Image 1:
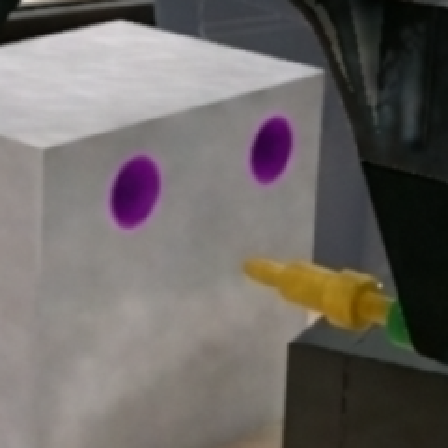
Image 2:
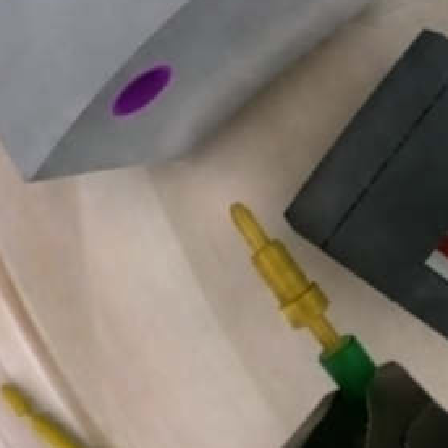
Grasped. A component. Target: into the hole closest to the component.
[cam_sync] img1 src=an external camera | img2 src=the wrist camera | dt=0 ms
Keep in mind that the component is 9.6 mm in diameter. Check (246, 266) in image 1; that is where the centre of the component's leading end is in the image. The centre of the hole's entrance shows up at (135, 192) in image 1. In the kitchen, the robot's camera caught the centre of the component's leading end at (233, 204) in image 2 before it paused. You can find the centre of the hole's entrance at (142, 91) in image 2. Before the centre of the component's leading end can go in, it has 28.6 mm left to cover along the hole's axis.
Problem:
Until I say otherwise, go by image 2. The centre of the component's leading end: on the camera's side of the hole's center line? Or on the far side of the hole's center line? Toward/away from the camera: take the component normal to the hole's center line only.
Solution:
Far side
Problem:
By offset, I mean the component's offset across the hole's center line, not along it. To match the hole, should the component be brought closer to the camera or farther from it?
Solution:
Closer
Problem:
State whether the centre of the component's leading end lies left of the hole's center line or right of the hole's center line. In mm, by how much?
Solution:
1 mm right
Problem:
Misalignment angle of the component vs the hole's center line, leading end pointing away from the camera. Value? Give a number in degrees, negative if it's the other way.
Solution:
1
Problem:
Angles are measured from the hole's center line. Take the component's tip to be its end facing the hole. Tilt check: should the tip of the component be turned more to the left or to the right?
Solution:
left
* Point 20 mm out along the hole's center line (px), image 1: (216, 218)
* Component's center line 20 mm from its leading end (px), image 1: (330, 293)
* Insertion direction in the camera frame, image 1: [-0.74, -0.25, 0.63]
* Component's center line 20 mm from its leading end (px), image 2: (289, 285)
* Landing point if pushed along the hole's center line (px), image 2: (152, 100)
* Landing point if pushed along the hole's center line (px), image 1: (128, 227)
